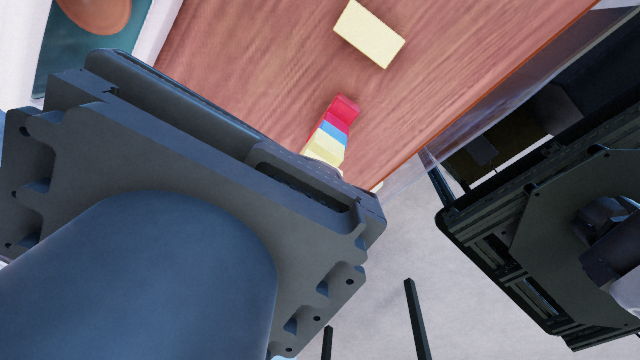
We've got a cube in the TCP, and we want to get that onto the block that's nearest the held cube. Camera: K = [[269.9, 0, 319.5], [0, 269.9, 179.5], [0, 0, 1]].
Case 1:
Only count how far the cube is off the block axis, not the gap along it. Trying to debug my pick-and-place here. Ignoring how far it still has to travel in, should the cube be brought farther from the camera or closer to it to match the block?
Farther
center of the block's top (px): [317, 164]
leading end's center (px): [314, 176]
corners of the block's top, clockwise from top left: [313, 138], [344, 160], [322, 187], [292, 167]
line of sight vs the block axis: 26°
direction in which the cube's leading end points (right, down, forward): [0.10, -0.38, 0.92]
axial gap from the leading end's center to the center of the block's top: 29 mm
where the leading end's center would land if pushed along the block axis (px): [319, 159]
